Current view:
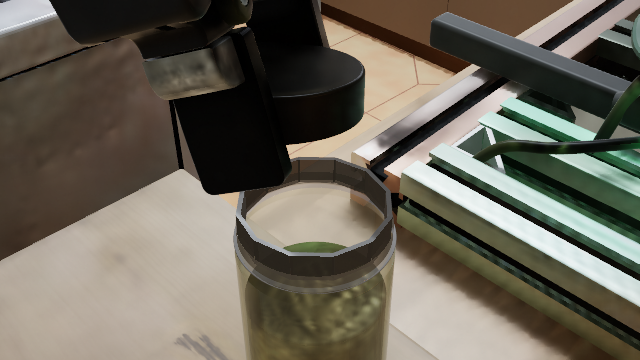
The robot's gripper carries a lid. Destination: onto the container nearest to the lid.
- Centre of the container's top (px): (314, 202)
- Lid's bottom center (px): (271, 110)
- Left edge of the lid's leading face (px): (177, 110)
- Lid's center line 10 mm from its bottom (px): (270, 75)
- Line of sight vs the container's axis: 50°
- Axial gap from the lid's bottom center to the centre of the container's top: 23 mm
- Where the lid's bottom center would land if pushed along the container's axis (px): (274, 178)

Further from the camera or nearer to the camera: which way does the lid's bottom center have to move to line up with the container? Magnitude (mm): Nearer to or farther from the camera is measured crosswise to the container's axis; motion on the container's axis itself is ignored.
Nearer, 12 mm

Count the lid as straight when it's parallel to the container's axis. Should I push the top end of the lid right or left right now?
Left

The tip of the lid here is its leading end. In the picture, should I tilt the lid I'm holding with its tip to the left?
No

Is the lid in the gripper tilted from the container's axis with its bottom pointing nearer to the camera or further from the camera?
Nearer
